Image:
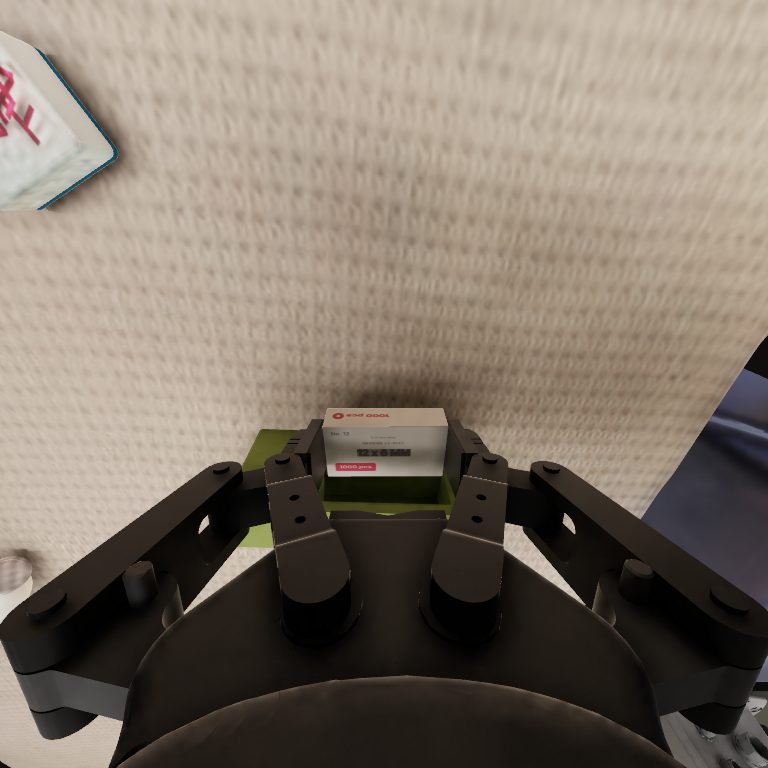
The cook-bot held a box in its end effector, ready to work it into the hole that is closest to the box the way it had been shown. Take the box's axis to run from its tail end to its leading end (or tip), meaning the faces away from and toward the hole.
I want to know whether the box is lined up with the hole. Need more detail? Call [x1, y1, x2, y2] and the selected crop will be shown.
[230, 330, 500, 600]
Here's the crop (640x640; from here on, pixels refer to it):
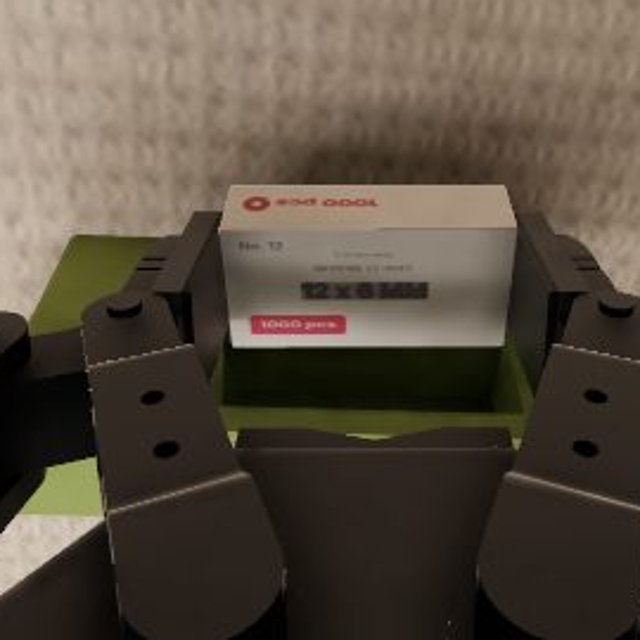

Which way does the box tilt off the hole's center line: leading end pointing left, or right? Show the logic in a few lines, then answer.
Leading end at (367, 321)
20 mm back along its center line: (367, 246)
If it were straight, that would be at (375, 246)
The difference has a component of 7.2 px left
At about 5.03 px/mm, that's 7.2 / 5.03 = 1.4 mm
Its tail end leans asin(1.4 / 20) = 4° that way, so its leading end points right
So: Right

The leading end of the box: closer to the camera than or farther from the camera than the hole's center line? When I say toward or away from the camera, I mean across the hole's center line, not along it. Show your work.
Leading end at (367, 321), hole at (366, 369)
Gap along the axis ≈ 3.2 mm
Pushed straight in, it lands at (366, 333)
Its miss has a component of 36.1 px farther from the camera
Scale that way ≈ 3.54 px/mm
Offset = 36.1 / 3.54 = 10.2 mm
So: Farther

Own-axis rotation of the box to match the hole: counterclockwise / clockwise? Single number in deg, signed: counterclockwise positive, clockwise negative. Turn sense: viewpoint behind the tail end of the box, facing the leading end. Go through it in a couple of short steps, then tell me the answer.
Across its leading end, its midline runs from (236, 322) to (497, 321)
Matched to the hole, that would run from (236, 324) to (497, 319)
So it's rolled about 1° clockwise
So: 1

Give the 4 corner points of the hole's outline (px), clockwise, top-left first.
(222, 328), (504, 338), (524, 414), (207, 405)

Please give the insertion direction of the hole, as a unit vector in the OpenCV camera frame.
[-0.07, 0.87, 0.48]

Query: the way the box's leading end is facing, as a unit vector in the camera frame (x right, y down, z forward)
[0.00, 0.87, 0.49]

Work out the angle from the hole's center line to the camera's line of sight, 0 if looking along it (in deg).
44
